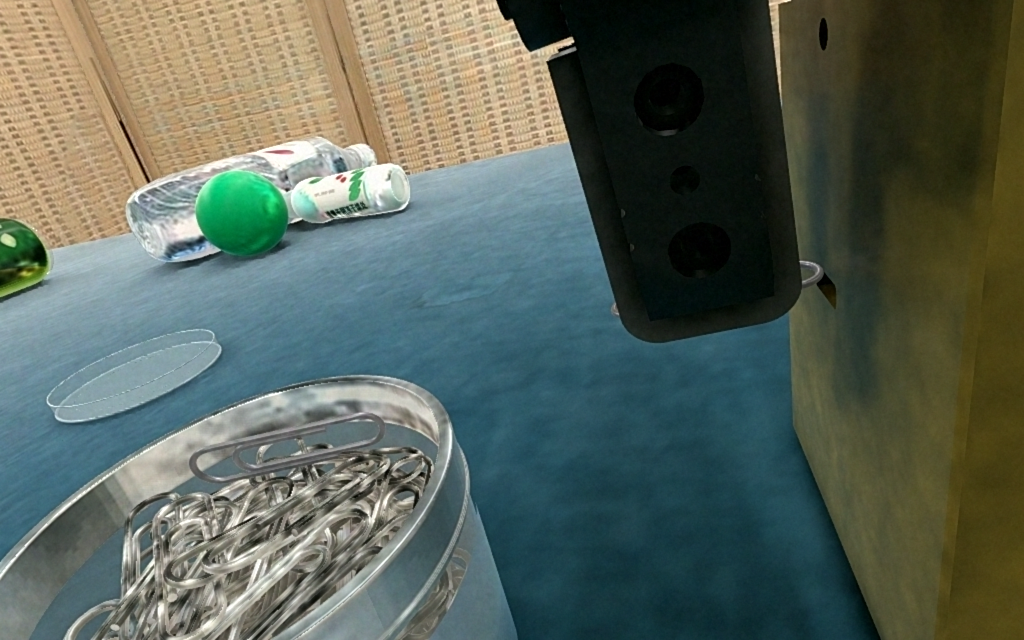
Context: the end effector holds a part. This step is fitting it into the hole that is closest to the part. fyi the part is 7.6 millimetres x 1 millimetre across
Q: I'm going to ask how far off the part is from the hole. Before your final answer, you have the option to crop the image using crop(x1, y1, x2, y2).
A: crop(750, 180, 910, 340)
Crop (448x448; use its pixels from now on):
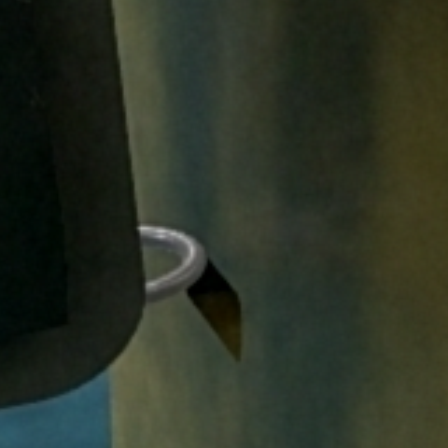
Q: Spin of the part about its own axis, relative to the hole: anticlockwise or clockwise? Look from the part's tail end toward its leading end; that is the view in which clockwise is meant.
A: Clockwise
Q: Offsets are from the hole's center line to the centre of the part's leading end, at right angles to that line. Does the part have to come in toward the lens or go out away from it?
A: out
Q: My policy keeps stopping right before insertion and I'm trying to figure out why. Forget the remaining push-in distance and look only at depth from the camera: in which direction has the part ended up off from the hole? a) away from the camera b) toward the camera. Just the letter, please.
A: b
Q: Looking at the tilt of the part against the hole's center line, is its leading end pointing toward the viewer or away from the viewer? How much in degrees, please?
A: 1° toward
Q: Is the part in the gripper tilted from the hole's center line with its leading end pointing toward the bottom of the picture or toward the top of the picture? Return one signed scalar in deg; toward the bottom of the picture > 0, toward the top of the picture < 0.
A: -5
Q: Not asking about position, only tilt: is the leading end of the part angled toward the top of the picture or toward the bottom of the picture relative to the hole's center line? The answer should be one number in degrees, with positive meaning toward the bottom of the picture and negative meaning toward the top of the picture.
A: -5
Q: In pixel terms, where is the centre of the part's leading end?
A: [203, 249]
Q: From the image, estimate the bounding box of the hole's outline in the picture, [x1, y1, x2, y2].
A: [183, 235, 242, 360]
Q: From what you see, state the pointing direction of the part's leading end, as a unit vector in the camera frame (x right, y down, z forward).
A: [0.94, -0.20, -0.29]
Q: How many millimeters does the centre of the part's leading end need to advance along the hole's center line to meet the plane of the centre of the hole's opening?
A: 1.5 mm
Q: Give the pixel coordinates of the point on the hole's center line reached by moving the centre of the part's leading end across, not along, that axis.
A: [179, 298]
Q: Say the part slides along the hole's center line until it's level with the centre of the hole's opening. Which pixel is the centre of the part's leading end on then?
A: [237, 245]
